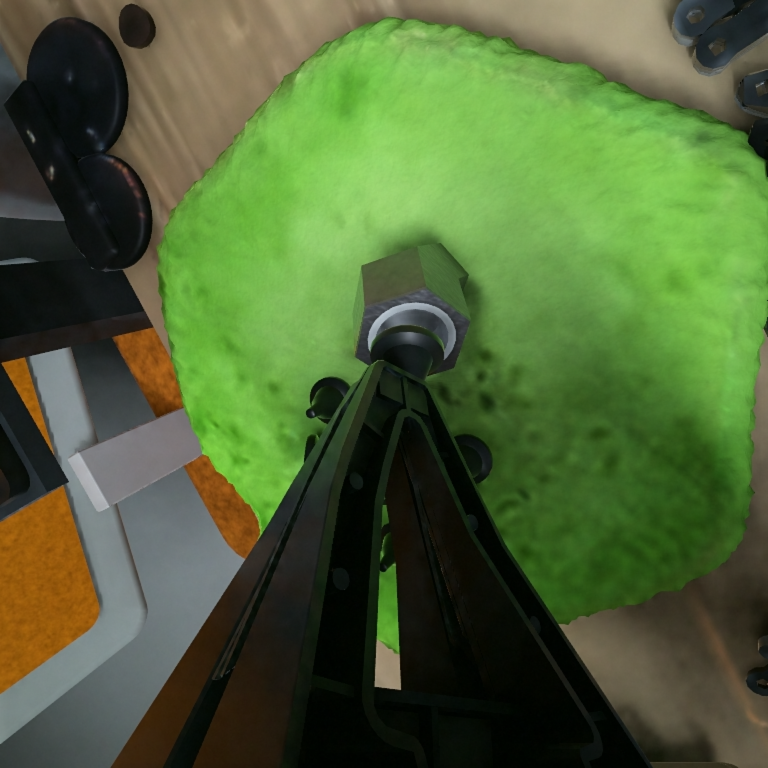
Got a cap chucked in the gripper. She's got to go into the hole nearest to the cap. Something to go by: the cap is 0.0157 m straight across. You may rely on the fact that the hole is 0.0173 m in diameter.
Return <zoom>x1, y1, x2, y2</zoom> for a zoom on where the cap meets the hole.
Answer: <zoom>340, 220, 560, 440</zoom>
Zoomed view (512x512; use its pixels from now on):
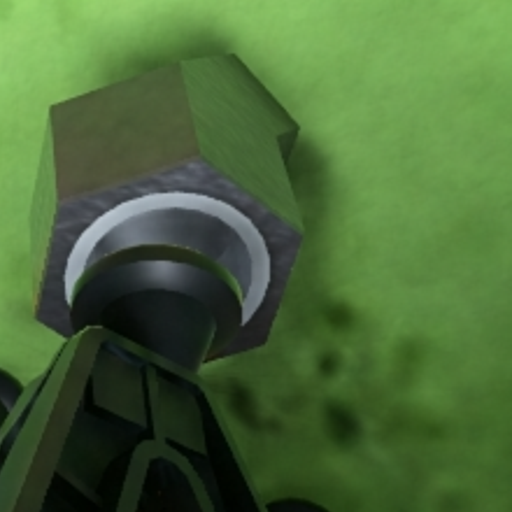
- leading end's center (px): (156, 295)
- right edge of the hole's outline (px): (252, 264)

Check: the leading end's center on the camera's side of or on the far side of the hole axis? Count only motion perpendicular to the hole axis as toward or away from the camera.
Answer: camera's side

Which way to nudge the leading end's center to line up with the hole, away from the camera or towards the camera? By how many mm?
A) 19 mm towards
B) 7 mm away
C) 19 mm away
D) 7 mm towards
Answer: B
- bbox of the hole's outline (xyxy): [81, 207, 252, 345]
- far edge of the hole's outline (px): (177, 343)
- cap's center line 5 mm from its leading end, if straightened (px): (161, 329)
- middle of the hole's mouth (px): (167, 279)
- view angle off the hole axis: 38°
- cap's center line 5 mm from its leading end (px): (156, 337)

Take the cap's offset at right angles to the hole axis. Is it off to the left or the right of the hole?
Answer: left

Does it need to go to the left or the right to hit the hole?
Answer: right
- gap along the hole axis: 11 mm
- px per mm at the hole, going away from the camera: 7.8
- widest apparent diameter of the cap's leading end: 171 px
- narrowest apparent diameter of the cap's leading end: 109 px

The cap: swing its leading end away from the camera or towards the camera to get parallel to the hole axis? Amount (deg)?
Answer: away, 12°

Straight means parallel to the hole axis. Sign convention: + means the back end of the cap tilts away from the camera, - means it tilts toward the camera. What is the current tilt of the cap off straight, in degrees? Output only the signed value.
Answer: +12
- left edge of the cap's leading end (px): (71, 300)

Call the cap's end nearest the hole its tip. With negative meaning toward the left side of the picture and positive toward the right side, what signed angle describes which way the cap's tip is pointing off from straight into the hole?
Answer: +7°

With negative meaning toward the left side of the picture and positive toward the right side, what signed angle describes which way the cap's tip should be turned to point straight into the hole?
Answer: -7°
